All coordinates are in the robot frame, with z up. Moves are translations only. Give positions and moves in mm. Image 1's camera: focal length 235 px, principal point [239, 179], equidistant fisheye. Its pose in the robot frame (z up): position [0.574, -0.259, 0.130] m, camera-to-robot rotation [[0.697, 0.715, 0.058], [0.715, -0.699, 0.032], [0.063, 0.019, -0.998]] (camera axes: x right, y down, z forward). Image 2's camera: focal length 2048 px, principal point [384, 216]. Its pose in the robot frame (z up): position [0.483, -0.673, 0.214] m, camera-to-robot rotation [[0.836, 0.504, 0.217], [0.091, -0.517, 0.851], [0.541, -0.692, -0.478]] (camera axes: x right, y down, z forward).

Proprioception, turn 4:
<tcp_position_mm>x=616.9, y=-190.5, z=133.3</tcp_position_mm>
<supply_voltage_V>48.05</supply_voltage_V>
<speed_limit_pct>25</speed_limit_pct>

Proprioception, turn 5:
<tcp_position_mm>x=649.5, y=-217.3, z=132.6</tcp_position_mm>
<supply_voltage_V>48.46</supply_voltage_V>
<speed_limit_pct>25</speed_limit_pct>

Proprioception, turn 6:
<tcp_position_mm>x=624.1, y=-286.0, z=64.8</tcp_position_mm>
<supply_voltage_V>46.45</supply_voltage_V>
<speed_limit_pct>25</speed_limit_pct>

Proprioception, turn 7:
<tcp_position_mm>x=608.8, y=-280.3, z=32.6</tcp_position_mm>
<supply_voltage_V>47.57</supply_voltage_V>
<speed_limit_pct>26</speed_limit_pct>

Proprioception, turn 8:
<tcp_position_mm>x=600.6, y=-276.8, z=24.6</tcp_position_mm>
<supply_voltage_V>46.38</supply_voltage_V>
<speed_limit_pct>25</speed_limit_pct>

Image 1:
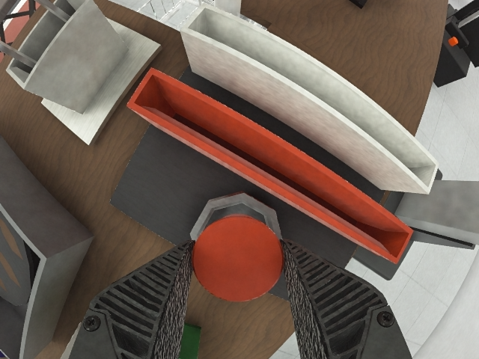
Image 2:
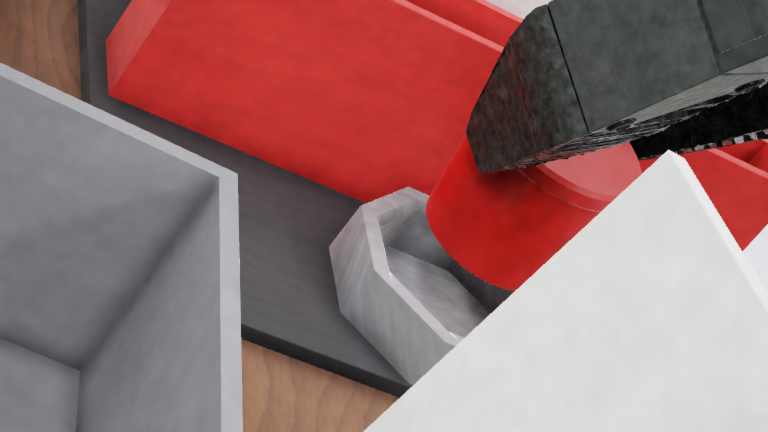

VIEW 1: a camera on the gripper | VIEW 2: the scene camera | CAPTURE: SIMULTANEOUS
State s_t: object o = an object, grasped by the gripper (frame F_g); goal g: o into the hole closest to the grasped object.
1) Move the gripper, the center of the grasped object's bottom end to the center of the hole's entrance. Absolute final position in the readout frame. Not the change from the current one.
x=602.1, y=-278.1, z=14.3
